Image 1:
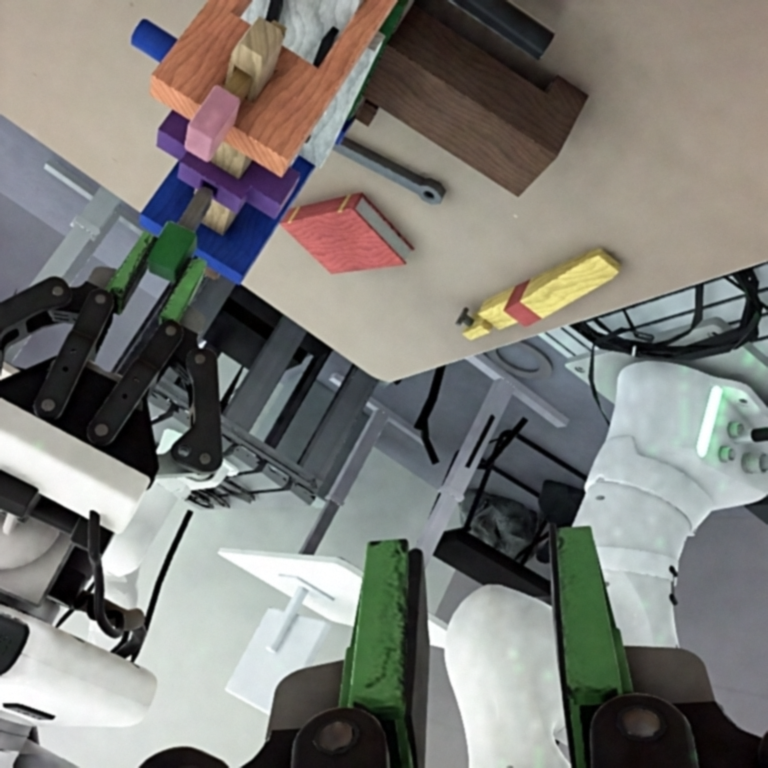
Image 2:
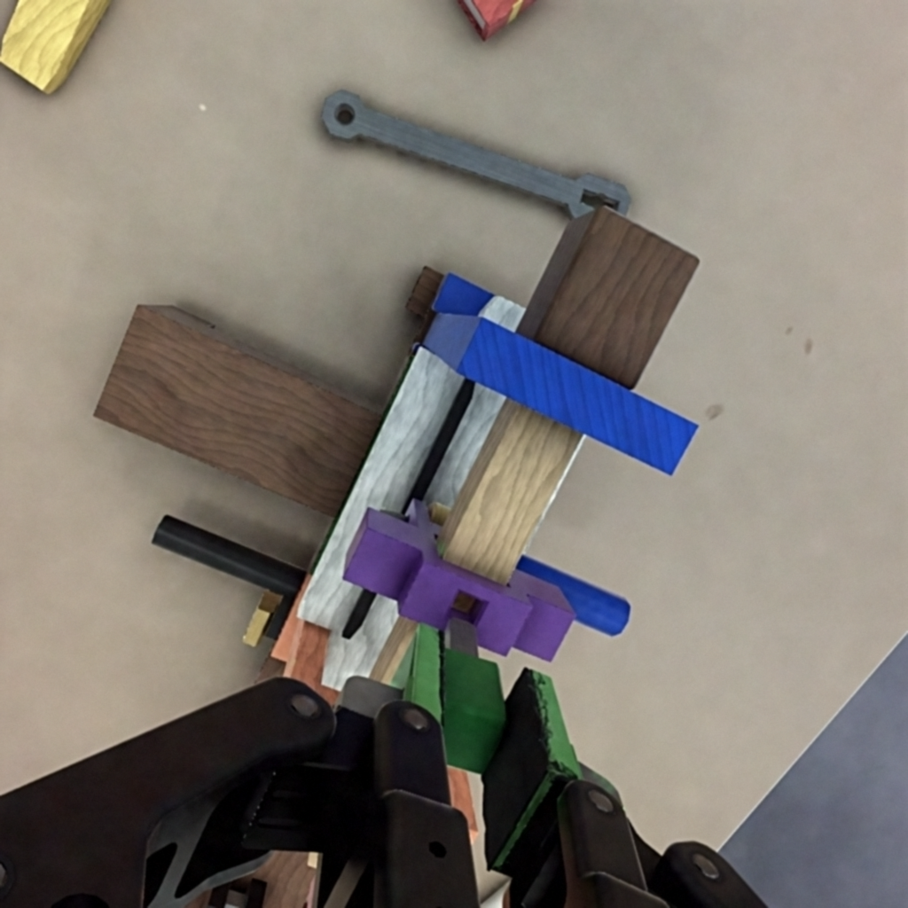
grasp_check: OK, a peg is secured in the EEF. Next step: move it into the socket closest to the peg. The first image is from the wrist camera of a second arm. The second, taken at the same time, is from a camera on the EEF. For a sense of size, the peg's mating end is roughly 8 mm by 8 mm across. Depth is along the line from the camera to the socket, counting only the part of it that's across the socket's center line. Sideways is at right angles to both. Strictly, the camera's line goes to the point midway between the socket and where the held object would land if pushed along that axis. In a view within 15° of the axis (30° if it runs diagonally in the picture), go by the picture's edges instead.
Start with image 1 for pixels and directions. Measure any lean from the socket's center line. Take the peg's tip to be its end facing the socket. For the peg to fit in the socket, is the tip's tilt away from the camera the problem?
Yes
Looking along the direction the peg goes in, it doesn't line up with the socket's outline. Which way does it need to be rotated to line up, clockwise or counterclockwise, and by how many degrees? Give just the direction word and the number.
clockwise 7
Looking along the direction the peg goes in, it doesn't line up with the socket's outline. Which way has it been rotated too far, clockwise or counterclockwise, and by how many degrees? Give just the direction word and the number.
counterclockwise 7
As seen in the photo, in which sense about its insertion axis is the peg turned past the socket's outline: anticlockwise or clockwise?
anticlockwise
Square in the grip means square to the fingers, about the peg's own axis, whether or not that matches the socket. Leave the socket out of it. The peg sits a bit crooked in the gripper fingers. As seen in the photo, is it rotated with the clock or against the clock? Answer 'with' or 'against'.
against
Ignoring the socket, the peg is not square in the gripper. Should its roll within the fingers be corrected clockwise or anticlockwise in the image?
Clockwise
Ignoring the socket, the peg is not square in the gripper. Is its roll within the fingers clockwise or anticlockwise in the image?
Anticlockwise
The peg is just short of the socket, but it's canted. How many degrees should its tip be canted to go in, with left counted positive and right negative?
-4°
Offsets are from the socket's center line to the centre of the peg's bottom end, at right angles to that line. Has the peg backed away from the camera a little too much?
No
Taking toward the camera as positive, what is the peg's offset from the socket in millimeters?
4 mm
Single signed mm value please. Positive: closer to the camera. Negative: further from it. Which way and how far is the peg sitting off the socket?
4
